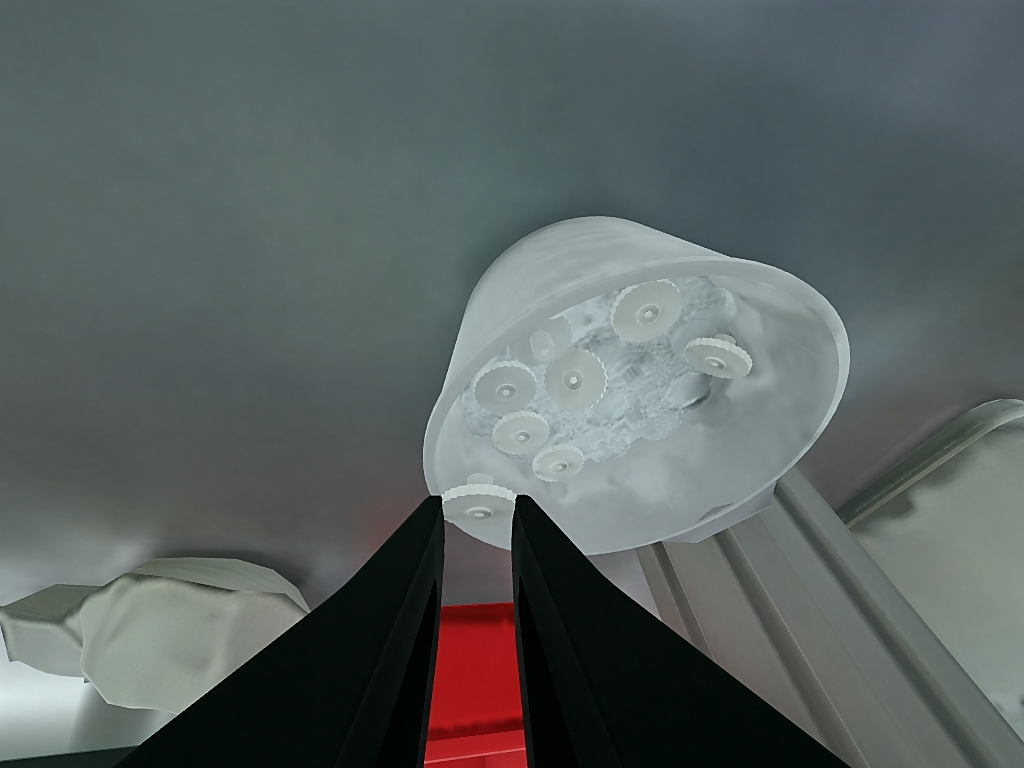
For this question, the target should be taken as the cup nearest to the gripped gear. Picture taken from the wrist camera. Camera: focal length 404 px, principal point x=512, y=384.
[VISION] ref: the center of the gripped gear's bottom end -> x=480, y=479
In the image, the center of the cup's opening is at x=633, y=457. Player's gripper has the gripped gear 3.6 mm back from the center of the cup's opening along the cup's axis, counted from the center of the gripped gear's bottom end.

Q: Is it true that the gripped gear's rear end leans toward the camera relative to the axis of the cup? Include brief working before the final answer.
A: Leading end at x=480, y=479
10 mm back along its center line: x=478, y=527
If it were straight, that would be at x=484, y=523
The difference has a component of 3.4 px away from the camera
At about 2.94 px/mm, that's 3.4 / 2.94 = 1.2 mm
Its rear end leans asin(1.2 / 10) = 7° that way, so its leading end points toward the camera
So: No
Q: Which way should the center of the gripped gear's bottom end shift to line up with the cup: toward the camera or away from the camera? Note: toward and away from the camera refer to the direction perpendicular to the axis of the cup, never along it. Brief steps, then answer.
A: Leading end at x=480, y=479, cup at x=633, y=457
Gap along the axis ≈ 3.6 mm
Pushed straight in, it lands at x=478, y=465
Its miss has a component of 31.6 px toward the camera
Scale that way ≈ 2.75 px/mm
Offset = 31.6 / 2.75 = 11.5 mm
So: Away
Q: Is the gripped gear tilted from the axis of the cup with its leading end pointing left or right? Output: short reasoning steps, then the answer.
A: Leading end at x=480, y=479
10 mm back along its center line: x=478, y=527
If it were straight, that would be at x=484, y=523
The difference has a component of 7.1 px left
At about 5.23 px/mm, that's 7.1 / 5.23 = 1.4 mm
Its rear end leans asin(1.4 / 10) = 8° that way, so its leading end points right
So: Right
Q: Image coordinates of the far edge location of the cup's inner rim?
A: x=638, y=544
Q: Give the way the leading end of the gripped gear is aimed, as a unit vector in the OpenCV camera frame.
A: [-0.03, -0.76, 0.65]
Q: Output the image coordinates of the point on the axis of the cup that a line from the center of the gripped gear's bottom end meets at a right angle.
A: x=638, y=470
